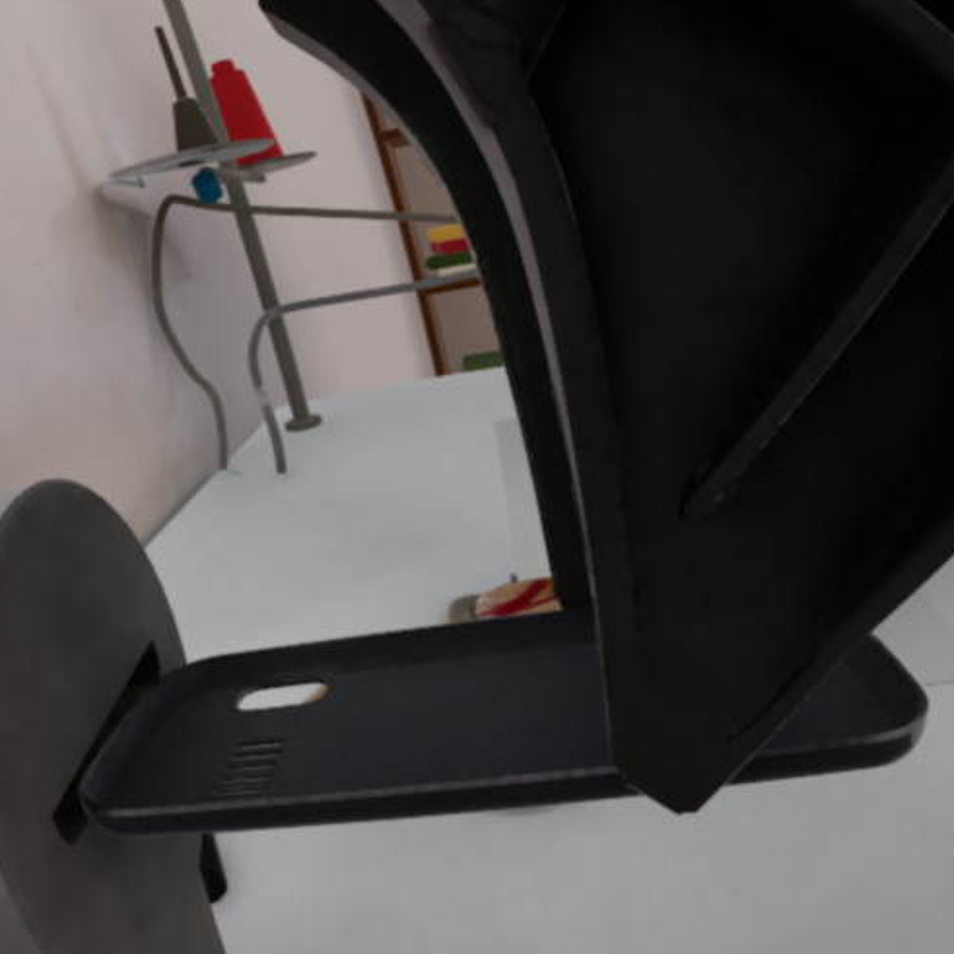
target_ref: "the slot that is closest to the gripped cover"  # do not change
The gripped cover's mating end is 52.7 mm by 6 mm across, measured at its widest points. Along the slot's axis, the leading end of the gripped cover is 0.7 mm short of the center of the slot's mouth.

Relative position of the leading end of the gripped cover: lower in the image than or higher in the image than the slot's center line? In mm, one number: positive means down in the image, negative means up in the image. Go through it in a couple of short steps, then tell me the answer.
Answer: Leading end at [120, 742], slot at [116, 733]
Gap along the axis ≈ 0.7 mm
Pushed straight in, it lands at [116, 742]
Its miss has a component of 9.4 px down in the image
Scale that way ≈ 6.12 px/mm
Offset = 9.4 / 6.12 = 1.5 mm
So: 1.5
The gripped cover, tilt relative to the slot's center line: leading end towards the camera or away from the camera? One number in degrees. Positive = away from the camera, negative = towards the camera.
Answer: 1
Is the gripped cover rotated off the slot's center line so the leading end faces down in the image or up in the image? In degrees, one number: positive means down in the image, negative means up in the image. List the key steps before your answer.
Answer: Leading end at [120, 742]
50 mm back along its center line: [430, 709]
If it were straight, that would be at [430, 701]
The difference has a component of 7.9 px down in the image
At about 6.85 px/mm, that's 7.9 / 6.85 = 1.2 mm
Its tail end leans asin(1.2 / 50) = 1° that way, so its leading end points up in the image
So: -1
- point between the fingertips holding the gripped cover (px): [570, 664]
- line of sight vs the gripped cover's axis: 64°
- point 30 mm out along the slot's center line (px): [295, 709]
